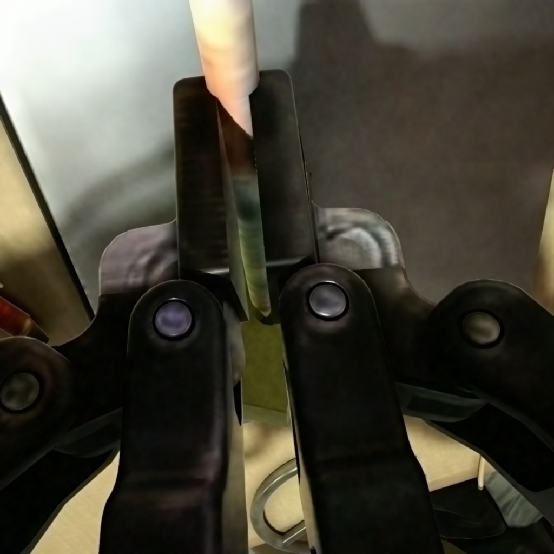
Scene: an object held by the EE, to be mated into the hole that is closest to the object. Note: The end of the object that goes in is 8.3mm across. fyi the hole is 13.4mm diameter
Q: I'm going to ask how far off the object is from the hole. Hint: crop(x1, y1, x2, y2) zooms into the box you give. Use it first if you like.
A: crop(200, 270, 310, 380)
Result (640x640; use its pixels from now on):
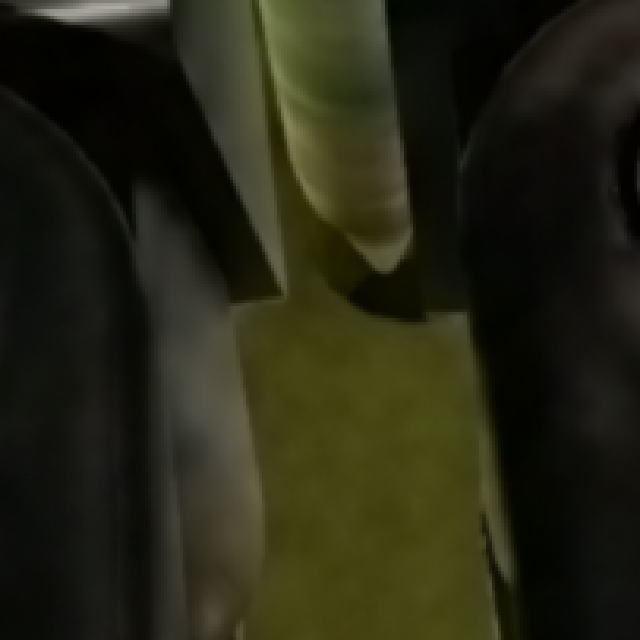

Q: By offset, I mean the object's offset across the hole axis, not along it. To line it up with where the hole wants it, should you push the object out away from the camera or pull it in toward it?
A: Push out

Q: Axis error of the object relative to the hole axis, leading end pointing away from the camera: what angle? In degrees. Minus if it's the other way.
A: -3

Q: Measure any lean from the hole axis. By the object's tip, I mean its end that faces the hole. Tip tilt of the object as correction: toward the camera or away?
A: As correction, the tip should be tilted 3° away from the camera.

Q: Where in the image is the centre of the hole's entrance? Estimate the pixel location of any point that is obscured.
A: (415, 208)

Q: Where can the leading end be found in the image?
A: (384, 262)

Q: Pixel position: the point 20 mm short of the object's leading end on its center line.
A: (366, 131)

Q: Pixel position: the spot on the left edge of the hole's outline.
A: (298, 223)

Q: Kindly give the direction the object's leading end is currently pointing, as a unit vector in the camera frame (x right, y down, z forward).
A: [0.03, 0.40, 0.92]

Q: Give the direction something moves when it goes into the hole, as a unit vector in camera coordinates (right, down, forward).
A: [0.02, 0.36, 0.93]

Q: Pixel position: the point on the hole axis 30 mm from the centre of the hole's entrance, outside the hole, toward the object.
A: (395, 21)

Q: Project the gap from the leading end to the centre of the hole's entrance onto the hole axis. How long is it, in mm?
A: 0.1 mm

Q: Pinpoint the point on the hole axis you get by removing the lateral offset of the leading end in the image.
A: (415, 208)

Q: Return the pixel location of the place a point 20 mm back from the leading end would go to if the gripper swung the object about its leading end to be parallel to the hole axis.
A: (368, 149)

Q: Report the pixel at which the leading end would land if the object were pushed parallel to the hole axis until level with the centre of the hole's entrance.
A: (384, 262)
